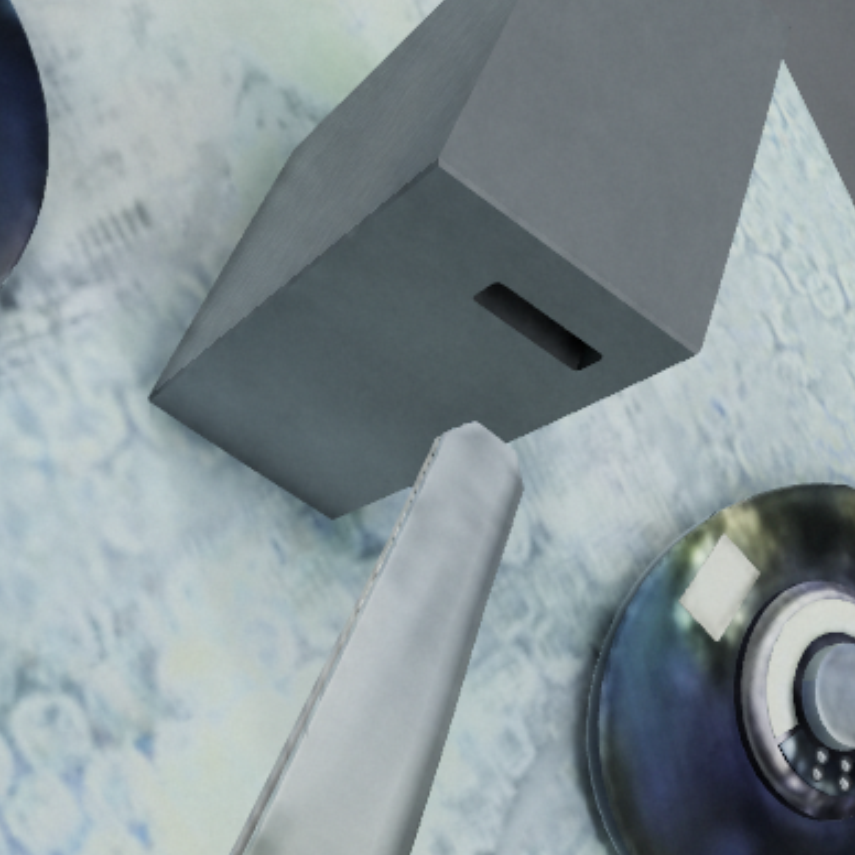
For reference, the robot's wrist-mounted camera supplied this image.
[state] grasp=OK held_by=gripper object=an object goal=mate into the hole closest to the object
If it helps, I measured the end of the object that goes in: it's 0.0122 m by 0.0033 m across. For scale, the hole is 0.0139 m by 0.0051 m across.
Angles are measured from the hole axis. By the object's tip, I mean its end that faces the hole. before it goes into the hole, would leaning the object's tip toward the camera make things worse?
no
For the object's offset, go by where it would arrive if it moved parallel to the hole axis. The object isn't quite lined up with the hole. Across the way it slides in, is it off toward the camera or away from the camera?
toward
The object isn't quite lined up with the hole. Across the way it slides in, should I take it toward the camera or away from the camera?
away
